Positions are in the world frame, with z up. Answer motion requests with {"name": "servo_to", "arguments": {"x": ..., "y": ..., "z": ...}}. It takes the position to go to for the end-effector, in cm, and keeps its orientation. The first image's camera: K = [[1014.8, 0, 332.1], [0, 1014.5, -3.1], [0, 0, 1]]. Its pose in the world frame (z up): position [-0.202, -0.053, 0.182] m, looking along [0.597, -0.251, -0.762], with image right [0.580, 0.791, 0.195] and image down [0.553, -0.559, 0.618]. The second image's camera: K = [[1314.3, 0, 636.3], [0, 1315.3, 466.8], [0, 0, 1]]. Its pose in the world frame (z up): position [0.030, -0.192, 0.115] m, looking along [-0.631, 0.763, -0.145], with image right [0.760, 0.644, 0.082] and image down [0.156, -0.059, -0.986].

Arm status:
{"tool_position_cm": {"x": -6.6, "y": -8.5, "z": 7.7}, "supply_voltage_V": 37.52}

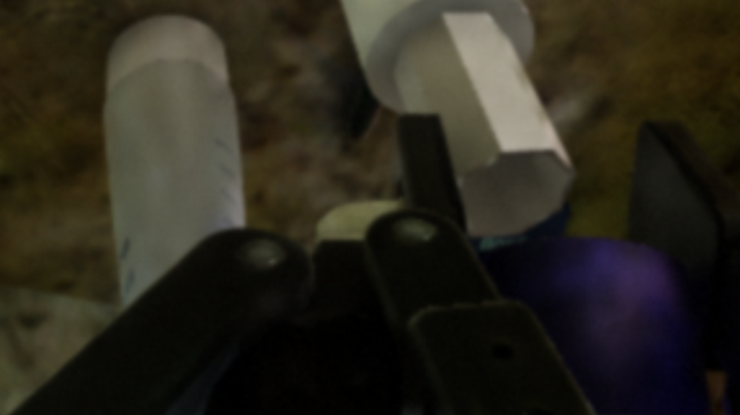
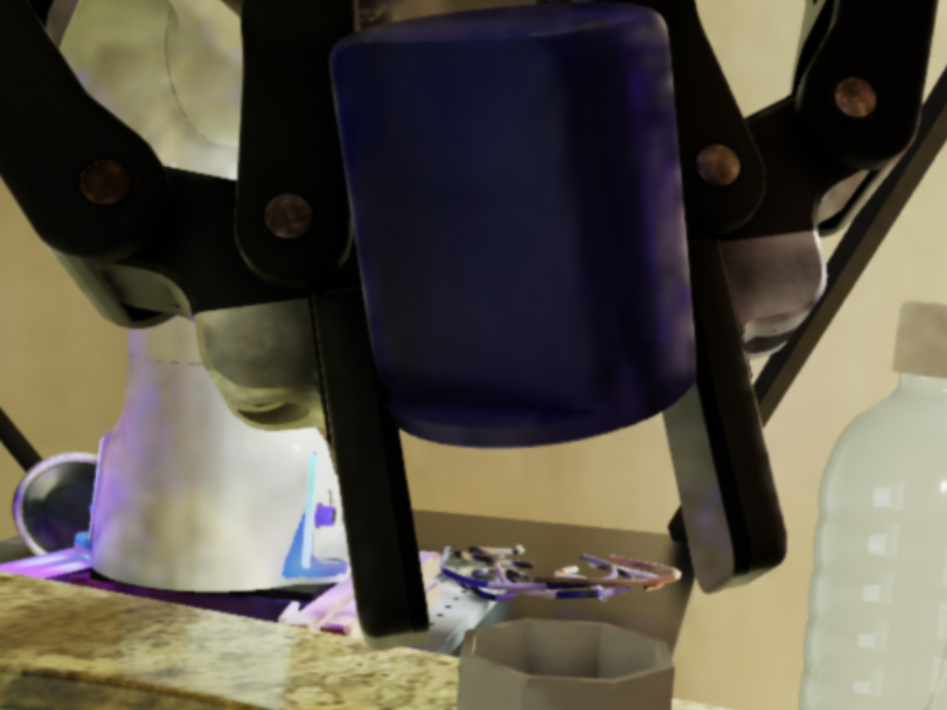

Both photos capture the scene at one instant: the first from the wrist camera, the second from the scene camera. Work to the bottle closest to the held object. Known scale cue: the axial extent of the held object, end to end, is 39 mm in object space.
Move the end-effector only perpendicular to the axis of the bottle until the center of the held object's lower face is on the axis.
{"name": "servo_to", "arguments": {"x": -5.4, "y": -9.0, "z": 7.7}}
